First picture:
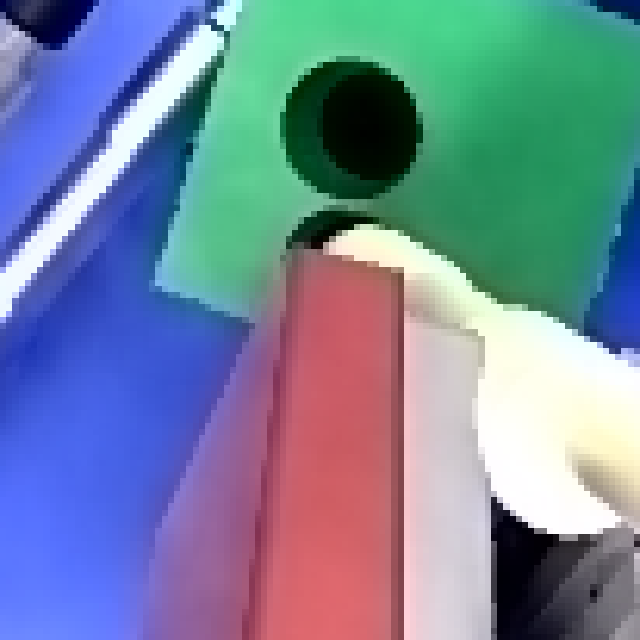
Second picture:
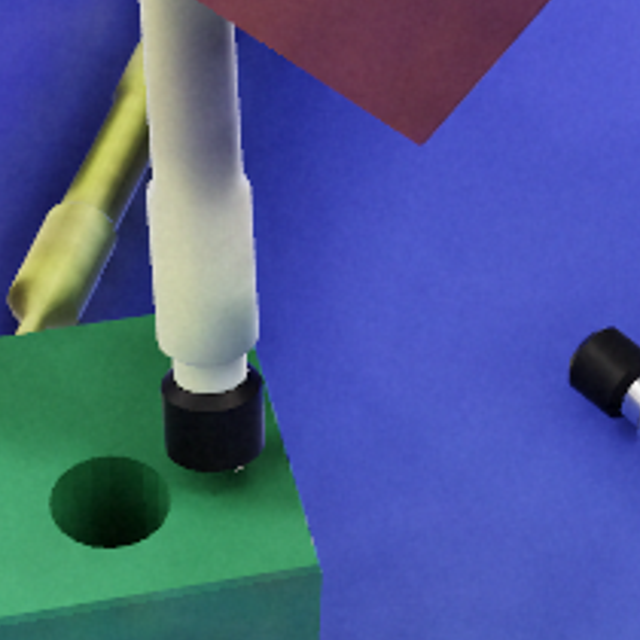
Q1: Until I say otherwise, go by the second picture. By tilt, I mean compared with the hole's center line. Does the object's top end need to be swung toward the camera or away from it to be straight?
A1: The top end needs to be swung toward the camera.
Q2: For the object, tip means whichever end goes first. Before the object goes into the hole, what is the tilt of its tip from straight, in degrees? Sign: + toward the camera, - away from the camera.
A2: +13.7°
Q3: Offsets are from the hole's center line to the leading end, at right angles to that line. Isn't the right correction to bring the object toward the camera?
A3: Yes
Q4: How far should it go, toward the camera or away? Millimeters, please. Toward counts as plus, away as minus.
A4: +3 mm
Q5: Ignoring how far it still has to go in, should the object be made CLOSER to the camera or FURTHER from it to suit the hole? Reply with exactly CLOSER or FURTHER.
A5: CLOSER
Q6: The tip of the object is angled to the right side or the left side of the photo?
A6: It is angled to the right side.
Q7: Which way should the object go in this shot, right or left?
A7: It should go left.
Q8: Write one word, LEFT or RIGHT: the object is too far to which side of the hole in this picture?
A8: RIGHT
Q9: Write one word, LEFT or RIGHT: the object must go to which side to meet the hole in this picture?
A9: LEFT
